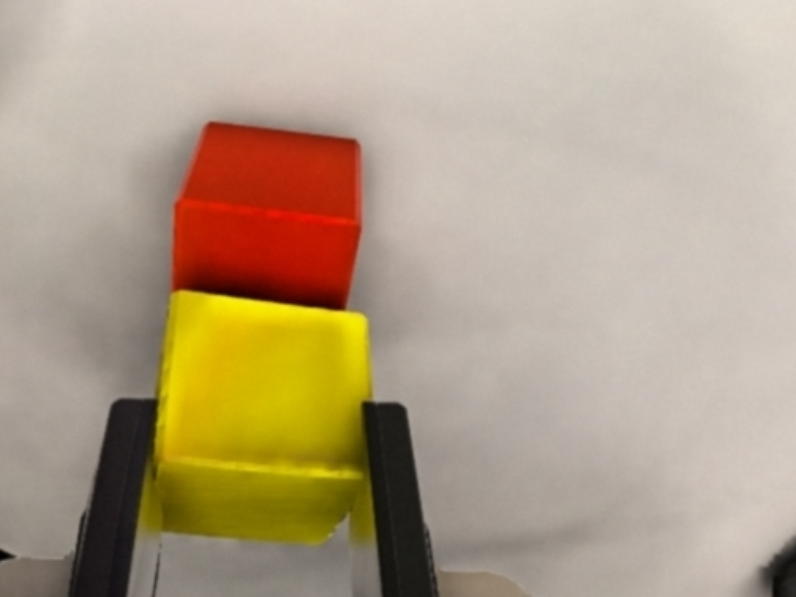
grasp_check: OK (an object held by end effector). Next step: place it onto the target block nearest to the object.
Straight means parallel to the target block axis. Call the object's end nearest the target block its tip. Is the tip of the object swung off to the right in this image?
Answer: No.
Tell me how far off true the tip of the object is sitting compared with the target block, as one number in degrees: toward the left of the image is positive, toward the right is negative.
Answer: 7°
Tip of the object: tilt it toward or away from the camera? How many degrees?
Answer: Away, 14°
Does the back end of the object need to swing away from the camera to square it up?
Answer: No
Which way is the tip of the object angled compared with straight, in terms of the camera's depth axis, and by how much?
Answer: Toward the camera, 14°
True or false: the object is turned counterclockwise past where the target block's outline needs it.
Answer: False
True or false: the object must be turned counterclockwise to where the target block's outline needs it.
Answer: True
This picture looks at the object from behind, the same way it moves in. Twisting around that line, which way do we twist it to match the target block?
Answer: Counterclockwise.
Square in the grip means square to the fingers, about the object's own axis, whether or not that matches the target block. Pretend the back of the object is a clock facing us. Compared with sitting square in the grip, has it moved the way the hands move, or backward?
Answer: It has moved the way the hands move, 10°.
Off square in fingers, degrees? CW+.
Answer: +10°
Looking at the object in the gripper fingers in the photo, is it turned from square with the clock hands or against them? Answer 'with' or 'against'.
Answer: with
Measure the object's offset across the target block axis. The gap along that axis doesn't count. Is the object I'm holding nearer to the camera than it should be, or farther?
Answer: It's farther than it should be.
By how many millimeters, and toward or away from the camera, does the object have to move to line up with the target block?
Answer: 9.2 mm toward the camera.
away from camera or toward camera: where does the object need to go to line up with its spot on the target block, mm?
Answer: toward camera, 9.2 mm
